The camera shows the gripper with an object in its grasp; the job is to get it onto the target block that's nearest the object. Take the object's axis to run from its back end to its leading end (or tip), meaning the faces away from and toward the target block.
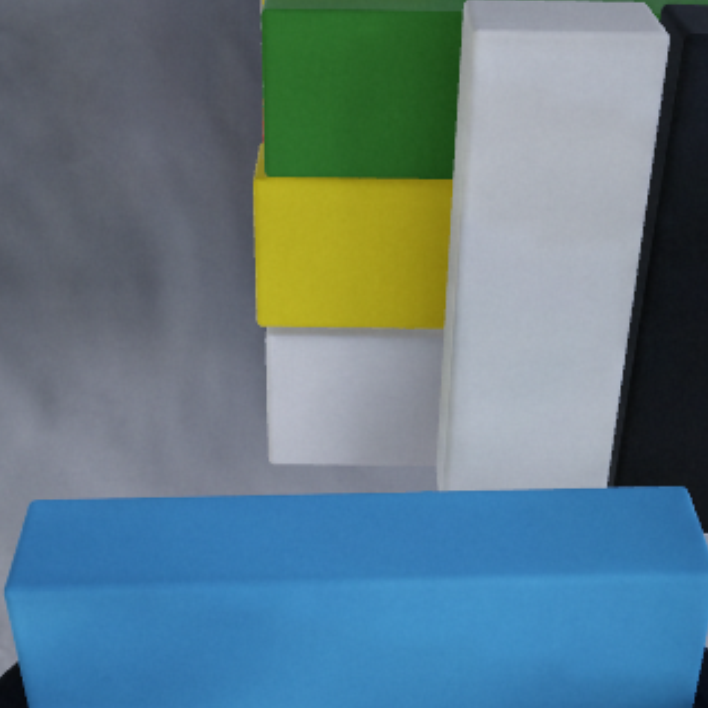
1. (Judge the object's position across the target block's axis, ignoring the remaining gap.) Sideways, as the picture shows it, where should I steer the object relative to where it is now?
Further left
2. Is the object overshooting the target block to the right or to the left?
right
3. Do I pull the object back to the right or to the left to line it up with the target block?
left
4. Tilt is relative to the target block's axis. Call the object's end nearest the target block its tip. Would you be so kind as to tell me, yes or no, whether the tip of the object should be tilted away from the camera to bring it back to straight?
Yes
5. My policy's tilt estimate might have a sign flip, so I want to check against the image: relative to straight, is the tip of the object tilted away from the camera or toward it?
The tip is tilted toward the camera.
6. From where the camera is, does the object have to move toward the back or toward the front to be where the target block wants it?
front
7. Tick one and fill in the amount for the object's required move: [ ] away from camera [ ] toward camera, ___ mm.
Toward camera, 12.3 mm
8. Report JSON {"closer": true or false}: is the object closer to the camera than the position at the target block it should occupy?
{"closer": false}
